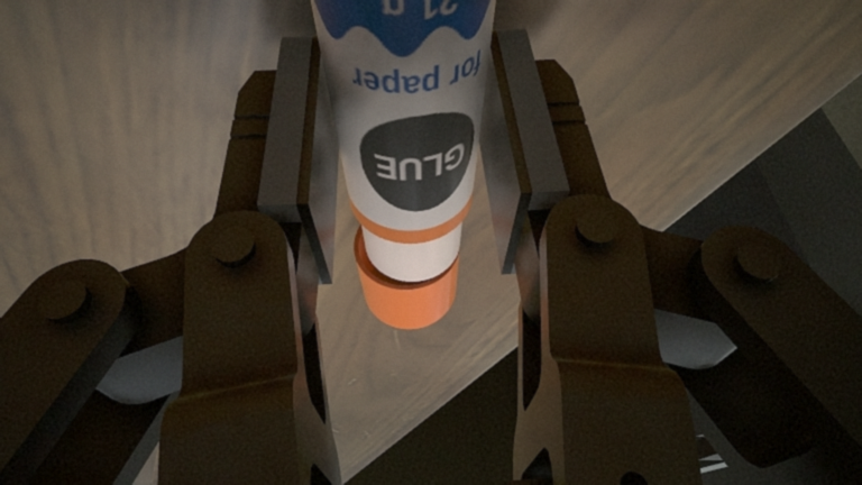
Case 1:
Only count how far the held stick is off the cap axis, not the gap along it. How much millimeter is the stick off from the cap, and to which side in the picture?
1.6 mm to the right

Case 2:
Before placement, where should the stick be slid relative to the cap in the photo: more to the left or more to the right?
It should be slid more to the left.

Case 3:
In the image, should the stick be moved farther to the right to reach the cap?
No
